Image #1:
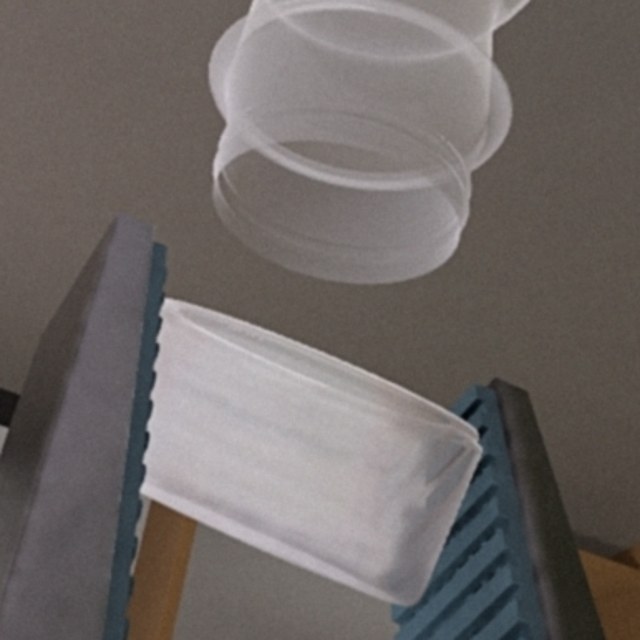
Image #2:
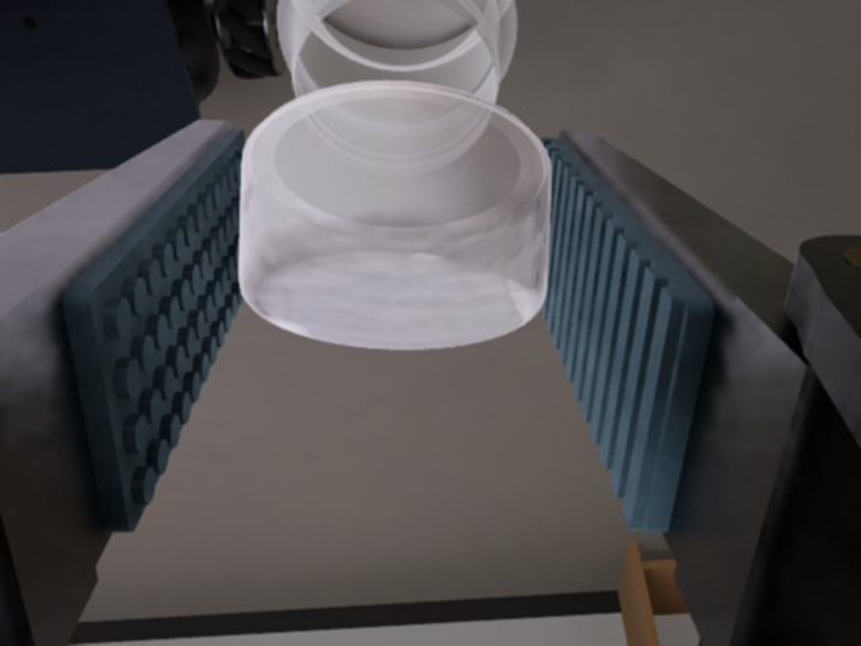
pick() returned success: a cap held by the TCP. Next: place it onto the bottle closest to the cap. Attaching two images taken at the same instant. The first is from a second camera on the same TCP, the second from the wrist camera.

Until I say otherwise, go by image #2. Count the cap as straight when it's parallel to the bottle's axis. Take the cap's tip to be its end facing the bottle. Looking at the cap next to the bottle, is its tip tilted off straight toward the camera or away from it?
Its tip is tilted off toward the camera.
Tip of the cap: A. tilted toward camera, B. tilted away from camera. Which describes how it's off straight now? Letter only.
A
